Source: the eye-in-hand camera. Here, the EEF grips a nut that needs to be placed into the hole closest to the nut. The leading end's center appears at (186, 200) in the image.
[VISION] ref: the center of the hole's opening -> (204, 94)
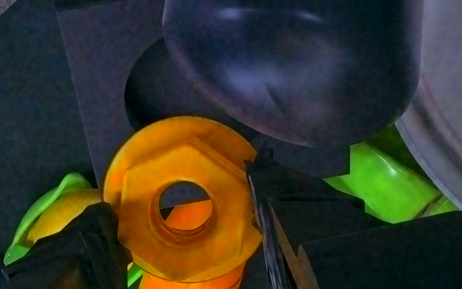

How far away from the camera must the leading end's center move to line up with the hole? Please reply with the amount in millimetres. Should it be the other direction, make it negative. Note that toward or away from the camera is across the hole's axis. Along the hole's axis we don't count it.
-5.1
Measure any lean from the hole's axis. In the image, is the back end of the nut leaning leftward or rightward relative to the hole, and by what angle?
Leftward, 5°
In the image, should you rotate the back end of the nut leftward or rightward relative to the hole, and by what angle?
Rightward, 5°
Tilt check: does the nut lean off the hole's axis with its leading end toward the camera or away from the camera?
Away
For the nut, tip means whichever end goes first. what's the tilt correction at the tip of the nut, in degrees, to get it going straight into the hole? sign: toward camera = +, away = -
+31°
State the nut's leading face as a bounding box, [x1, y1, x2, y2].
[103, 116, 271, 281]
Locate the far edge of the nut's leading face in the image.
(203, 280)
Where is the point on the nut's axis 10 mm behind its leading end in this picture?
(183, 211)
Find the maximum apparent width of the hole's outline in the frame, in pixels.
162 px
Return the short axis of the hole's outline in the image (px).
132 px
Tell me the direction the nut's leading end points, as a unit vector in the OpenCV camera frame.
[0.11, -0.14, 0.98]
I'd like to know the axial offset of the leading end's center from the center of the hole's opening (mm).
27.3 mm
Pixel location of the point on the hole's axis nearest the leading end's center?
(226, 170)
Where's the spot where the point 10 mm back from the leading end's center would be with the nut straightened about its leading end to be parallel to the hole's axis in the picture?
(194, 233)
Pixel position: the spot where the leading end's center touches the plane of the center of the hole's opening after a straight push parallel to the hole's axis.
(169, 122)
